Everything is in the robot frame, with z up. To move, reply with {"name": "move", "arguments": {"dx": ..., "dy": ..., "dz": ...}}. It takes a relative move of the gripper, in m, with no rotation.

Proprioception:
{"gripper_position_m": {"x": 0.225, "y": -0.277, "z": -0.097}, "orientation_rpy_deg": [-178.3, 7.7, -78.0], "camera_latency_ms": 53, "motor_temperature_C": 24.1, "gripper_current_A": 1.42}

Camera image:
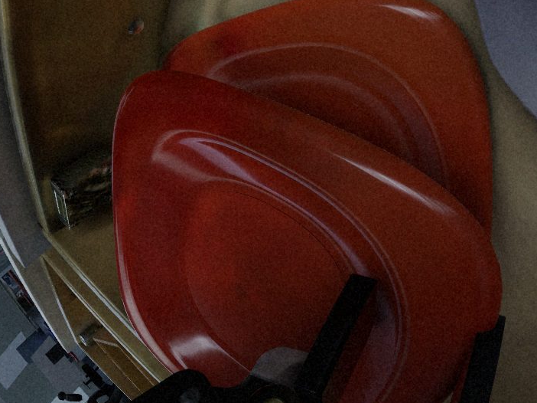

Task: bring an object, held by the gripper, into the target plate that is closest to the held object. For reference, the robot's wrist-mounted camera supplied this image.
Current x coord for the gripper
0.225 m

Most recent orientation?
[-178.3, 7.7, -78.0]

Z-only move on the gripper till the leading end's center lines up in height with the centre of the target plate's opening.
{"name": "move", "arguments": {"dx": 0.000, "dy": 0.000, "dz": -0.047}}

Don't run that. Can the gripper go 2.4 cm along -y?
{"name": "move", "arguments": {"dx": 0.000, "dy": -0.024, "dz": 0.000}}
